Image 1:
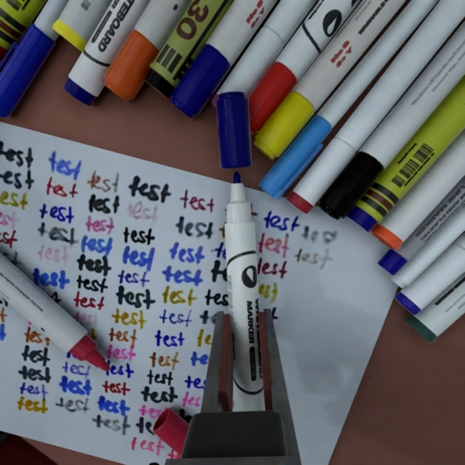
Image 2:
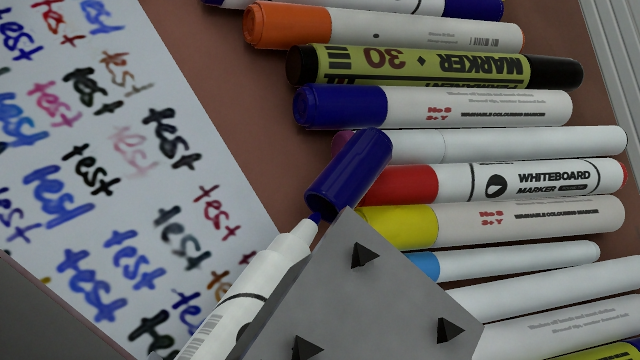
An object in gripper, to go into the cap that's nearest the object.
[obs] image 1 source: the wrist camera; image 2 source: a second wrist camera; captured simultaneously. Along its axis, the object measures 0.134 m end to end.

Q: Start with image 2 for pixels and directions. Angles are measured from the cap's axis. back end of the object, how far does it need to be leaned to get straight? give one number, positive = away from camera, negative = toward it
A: +14°
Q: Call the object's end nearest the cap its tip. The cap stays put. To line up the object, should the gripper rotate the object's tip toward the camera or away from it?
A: Rotate the tip 14° toward the camera.
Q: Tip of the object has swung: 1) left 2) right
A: 1
